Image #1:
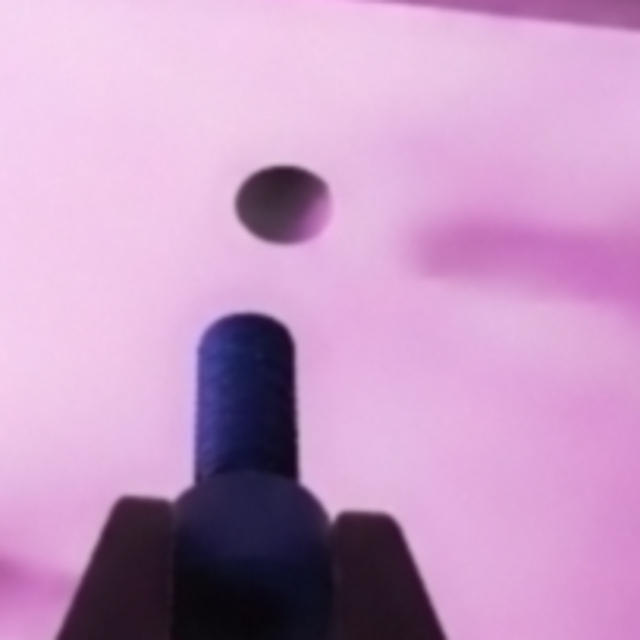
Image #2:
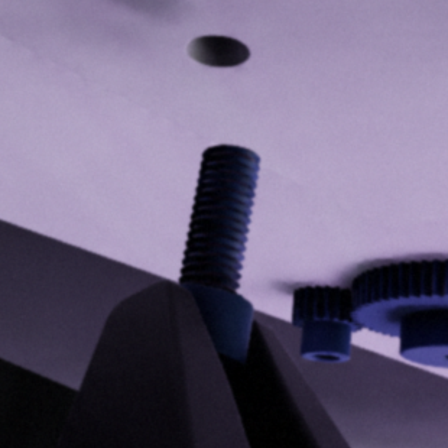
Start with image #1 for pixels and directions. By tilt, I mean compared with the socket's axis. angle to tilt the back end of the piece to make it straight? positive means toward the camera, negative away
-2°
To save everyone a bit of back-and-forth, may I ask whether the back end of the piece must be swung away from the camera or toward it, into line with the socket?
Away
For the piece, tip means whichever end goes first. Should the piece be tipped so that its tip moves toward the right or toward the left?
Its tip should move toward the right.
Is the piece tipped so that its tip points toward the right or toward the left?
Its tip points toward the left.
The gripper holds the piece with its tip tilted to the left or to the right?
The tip is tilted to the left.
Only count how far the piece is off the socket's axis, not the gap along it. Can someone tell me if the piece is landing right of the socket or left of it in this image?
It's landing left of it.
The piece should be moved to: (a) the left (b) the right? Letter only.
b
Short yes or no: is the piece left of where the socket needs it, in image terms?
Yes
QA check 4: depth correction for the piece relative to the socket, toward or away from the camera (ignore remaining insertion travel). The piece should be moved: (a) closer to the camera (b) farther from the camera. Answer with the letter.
a
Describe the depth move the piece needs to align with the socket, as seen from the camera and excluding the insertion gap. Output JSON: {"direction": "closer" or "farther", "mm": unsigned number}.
{"direction": "closer", "mm": 2}
